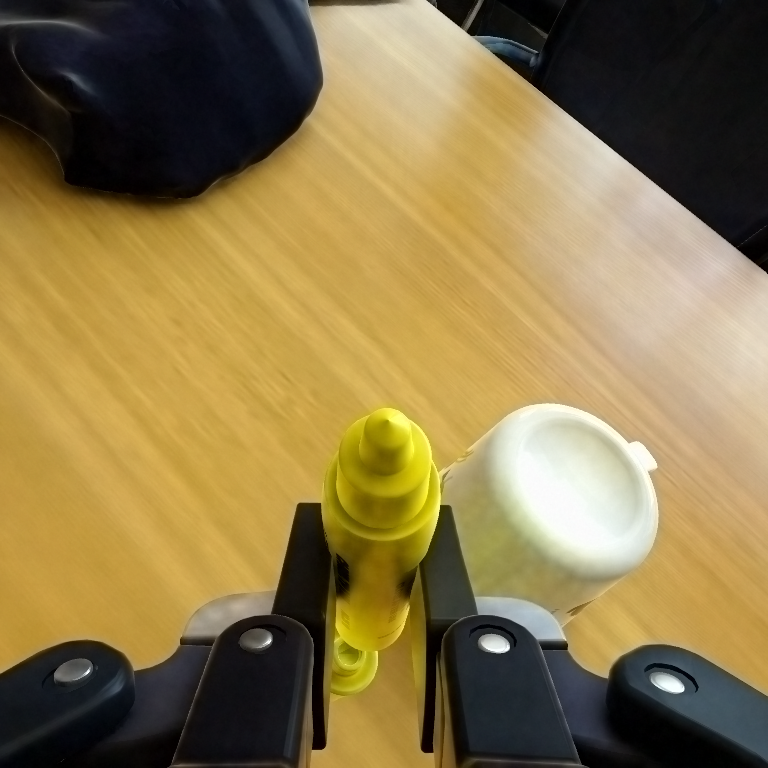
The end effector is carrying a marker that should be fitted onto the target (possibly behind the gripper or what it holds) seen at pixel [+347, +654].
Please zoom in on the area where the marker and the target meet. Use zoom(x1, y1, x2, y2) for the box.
zoom(310, 530, 470, 690)
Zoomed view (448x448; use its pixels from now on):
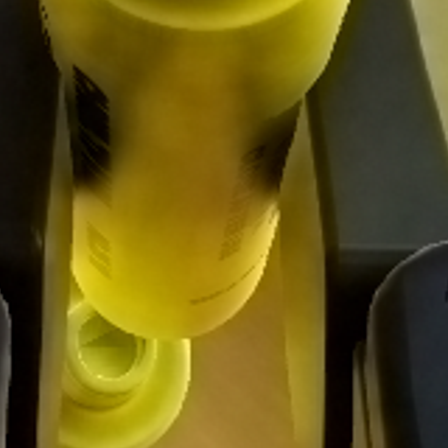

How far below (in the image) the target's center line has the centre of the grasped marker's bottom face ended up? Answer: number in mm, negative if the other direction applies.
-7.6

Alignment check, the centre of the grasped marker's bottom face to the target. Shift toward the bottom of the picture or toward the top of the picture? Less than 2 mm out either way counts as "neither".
Down

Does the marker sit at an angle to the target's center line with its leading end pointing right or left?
Right

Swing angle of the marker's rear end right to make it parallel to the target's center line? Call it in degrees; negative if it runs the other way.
15

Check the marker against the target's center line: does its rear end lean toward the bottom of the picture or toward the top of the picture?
Down

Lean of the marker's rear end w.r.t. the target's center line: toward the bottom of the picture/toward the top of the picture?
Down
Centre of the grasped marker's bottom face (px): x=167, y=236
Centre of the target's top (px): x=106, y=347
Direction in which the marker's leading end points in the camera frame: [-0.04, 0.50, 0.87]
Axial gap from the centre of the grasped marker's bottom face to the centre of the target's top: 10.4 mm
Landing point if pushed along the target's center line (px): x=137, y=264
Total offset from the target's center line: 8.2 mm
